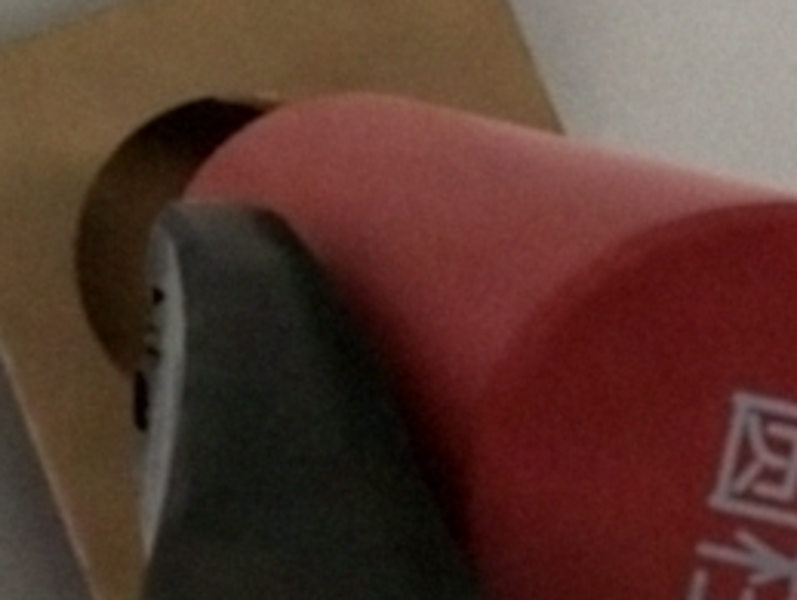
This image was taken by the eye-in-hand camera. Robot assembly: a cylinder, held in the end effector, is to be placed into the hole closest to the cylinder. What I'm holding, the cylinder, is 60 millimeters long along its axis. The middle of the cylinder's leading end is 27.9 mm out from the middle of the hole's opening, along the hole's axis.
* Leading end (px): (356, 284)
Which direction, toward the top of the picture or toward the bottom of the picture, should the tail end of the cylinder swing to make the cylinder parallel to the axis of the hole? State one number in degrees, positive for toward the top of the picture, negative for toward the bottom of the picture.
+7
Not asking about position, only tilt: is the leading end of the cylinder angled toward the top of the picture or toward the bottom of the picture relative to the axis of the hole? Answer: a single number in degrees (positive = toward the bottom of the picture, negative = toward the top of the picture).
-7
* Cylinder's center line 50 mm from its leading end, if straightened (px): (588, 354)
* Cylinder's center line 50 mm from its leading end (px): (656, 472)
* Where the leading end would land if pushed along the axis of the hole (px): (284, 262)
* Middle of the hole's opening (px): (249, 260)
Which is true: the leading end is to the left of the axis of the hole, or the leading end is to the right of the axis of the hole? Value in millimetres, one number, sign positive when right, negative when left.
+2.9
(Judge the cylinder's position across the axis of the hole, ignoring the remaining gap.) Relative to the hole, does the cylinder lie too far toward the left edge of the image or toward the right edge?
It lies too far toward the right edge.
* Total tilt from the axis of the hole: 8 degrees
